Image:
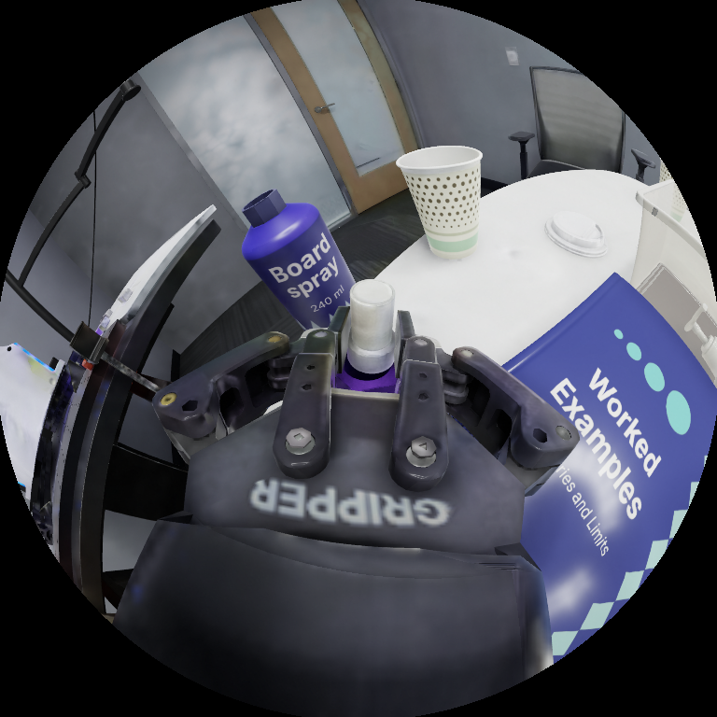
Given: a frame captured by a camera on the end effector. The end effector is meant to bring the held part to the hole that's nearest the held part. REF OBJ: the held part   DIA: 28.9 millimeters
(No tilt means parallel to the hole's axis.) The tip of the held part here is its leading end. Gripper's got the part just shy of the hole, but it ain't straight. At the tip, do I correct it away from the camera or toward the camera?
Toward
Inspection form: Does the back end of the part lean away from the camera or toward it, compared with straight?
The back end leans 4.4° toward the camera.
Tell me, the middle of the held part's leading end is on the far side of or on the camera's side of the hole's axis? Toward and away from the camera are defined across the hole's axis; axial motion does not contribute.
far side
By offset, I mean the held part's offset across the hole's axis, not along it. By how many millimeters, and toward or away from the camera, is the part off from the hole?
2.8 mm away from the camera.
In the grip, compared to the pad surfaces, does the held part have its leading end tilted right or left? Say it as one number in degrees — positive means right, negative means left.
1.4
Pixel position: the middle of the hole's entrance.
[366, 360]
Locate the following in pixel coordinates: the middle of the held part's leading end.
[371, 354]
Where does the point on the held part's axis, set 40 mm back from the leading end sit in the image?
[372, 302]
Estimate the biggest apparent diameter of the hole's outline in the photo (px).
50 px
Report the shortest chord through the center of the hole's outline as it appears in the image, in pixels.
37 px
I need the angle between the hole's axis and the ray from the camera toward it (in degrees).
42.1 degrees
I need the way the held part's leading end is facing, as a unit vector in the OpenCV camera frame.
[0.02, 0.62, 0.79]
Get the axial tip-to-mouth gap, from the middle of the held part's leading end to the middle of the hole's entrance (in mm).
2.6 mm
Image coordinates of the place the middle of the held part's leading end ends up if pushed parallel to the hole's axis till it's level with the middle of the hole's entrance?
[371, 357]
